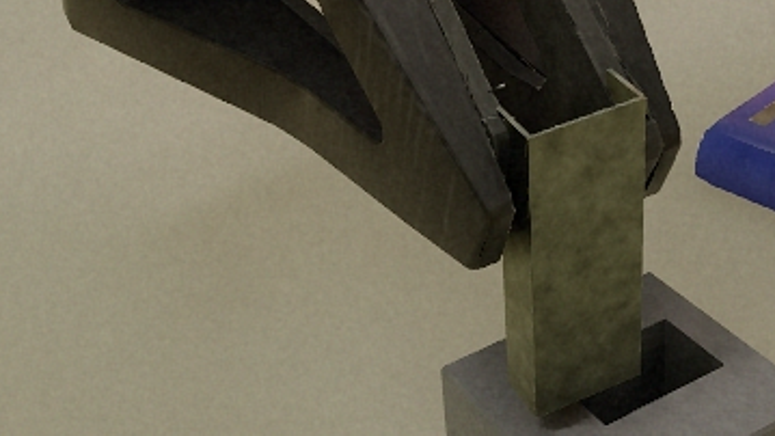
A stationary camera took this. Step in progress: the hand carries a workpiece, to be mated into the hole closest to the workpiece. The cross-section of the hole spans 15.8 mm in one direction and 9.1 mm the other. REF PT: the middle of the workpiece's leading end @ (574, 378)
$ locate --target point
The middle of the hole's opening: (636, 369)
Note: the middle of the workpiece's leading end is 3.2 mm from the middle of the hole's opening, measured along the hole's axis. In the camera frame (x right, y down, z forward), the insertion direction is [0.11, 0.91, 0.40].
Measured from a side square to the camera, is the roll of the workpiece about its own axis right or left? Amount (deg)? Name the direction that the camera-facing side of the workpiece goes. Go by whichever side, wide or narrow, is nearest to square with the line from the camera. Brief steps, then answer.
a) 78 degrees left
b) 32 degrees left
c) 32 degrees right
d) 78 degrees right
Across its lower end, its midline runs from (522, 400) to (625, 357)
Square to the camera, that would run from (513, 375) to (636, 381)
So it's rolled about 32° right
=> c

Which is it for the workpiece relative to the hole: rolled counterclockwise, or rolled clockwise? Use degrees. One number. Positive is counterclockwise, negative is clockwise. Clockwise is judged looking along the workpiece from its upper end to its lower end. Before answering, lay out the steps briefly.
Across its lower end, its midline runs from (522, 400) to (625, 357)
Matched to the hole, that would run from (525, 404) to (621, 353)
So it's rolled about 5° clockwise
=> -5

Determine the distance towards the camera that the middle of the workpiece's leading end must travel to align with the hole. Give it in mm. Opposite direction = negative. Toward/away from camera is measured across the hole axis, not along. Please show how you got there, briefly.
Lower end at (574, 378), hole at (636, 369)
Gap along the axis ≈ 3.2 mm
Pushed straight in, it lands at (575, 402)
Its miss has a component of 36.7 px closer to the camera
Scale that way ≈ 6.73 px/mm
Offset = 36.7 / 6.73 = 5.5 mm
=> -5.5

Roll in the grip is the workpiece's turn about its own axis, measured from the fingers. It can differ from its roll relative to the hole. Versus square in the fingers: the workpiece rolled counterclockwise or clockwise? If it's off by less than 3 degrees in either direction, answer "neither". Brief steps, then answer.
Across its lower end, its midline runs from (522, 400) to (625, 357)
Square in the fingers, that would run from (522, 401) to (624, 356)
So it's rolled about 1° clockwise
=> neither

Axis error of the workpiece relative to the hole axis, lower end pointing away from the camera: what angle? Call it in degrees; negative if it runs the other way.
5

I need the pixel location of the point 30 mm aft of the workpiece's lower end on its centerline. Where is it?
(571, 138)

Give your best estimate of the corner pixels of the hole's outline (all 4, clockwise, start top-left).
(549, 374), (665, 318), (725, 365), (605, 426)

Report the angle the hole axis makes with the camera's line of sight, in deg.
49 degrees

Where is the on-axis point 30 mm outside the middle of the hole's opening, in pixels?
(635, 123)

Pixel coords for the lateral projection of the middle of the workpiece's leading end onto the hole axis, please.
(636, 345)

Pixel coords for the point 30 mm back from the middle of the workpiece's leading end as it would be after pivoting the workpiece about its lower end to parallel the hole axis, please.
(566, 123)
